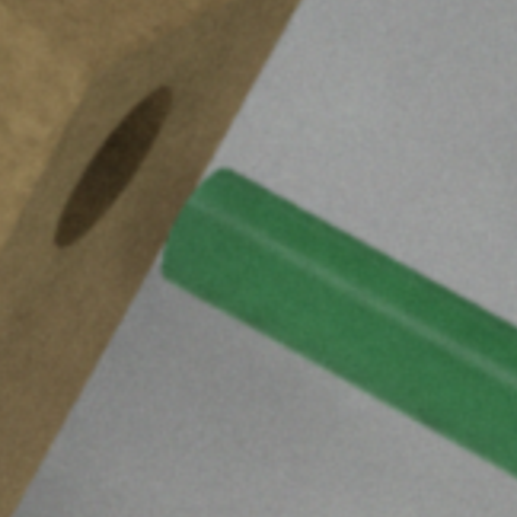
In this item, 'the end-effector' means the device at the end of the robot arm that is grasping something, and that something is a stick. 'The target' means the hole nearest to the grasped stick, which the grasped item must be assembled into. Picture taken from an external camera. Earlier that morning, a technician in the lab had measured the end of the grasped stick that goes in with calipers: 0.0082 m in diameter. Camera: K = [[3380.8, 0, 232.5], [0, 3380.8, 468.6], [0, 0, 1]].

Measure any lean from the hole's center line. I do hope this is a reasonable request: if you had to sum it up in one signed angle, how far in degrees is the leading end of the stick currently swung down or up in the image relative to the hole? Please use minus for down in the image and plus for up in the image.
-5°
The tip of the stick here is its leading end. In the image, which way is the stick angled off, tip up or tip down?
Tip down
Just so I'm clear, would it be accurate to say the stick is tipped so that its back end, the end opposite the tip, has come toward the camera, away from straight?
Yes
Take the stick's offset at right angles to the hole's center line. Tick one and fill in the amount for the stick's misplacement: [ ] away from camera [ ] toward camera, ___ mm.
Away from camera, 3 mm
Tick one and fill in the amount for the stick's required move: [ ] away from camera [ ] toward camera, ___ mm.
Toward camera, 3 mm
